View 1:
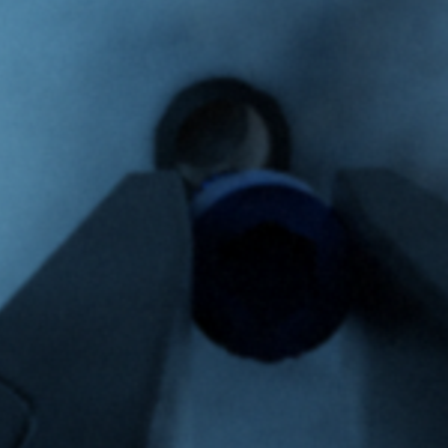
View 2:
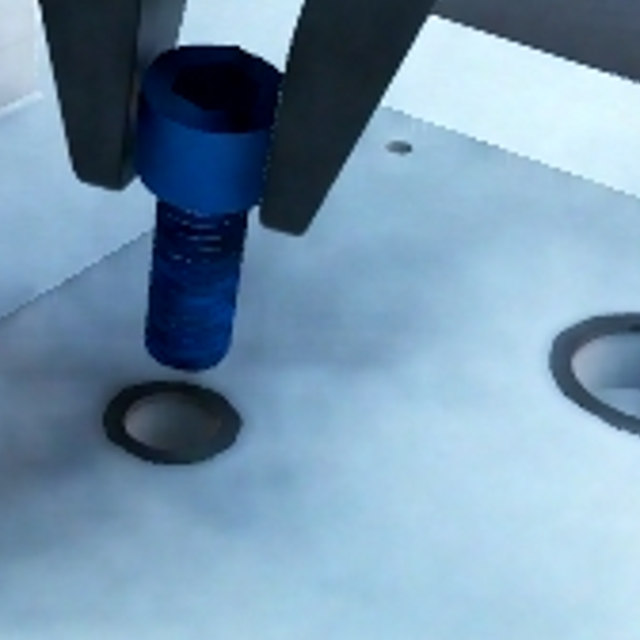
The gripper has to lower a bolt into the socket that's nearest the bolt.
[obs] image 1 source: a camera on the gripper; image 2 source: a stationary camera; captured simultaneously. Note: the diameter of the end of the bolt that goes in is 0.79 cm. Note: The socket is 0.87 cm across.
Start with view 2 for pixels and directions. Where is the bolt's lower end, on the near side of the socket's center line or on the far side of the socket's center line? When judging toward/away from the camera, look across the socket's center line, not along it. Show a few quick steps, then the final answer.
View 2: leading end at x=186, y=345, socket at x=172, y=421
View 1: leading end at x=234, y=213, socket at x=223, y=147
Let g be the gap along the axis, d the offset away from view 2's camera, and s the offset to the right in view 2
s ≈ 1.2 mm
In view 2 it looks 6.9 mm out along the axis: 0.8 g + 0.59 d = 6.9
In view 1 it looks 5.1 mm out along the axis: 0.3 g + 0.88 d - 0.36 s = 5.1
Solving: g = 5.3 mm, d = 4.5 mm
Answer: Far side
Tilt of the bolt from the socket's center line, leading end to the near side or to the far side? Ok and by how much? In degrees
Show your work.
Leading end at x=186, y=345
20 mm back along its center line: x=207, y=167
If it were straight, that would be at x=192, y=145
The difference has a component of 18.3 px to the near side
At about 5.63 px/mm, that's 18.3 / 5.63 = 3.3 mm
Its rear end leans asin(3.3 / 20) = 9° that way, so its leading end points to the far side
Answer: Far side, 9 degrees
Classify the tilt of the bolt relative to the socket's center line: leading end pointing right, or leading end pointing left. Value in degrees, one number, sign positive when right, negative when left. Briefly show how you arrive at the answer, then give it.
Leading end at x=186, y=345
20 mm back along its center line: x=207, y=167
If it were straight, that would be at x=192, y=145
The difference has a component of 15.7 px right
At about 12.06 px/mm, that's 15.7 / 12.06 = 1.3 mm
Its rear end leans asin(1.3 / 20) = 4° that way, so its leading end points left
Answer: -4
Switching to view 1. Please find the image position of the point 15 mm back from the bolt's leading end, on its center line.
x=250, y=242
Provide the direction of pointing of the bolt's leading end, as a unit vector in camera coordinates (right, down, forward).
[0.01, 0.04, 1.00]
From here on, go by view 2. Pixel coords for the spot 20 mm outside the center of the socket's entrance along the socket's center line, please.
x=176, y=228
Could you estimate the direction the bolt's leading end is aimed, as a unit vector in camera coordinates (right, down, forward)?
[-0.13, 0.63, 0.76]
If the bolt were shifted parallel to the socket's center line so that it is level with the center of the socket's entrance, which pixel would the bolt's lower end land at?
x=185, y=393
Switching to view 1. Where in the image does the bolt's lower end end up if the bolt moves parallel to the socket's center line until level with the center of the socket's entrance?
x=222, y=197
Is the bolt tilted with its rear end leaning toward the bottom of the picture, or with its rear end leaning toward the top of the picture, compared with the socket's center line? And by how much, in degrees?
Up, 8 degrees
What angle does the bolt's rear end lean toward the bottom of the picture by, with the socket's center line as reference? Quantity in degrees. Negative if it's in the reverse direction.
-8
